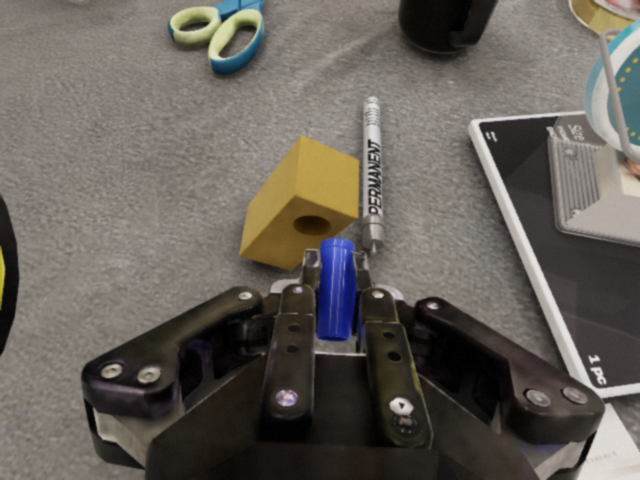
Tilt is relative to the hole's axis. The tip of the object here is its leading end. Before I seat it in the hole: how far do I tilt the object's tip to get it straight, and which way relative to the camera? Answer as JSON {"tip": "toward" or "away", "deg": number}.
{"tip": "away", "deg": 6.5}
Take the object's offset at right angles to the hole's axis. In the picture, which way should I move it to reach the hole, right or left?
left
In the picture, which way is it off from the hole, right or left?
right
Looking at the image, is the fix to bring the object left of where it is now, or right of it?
The fix is to bring it left.
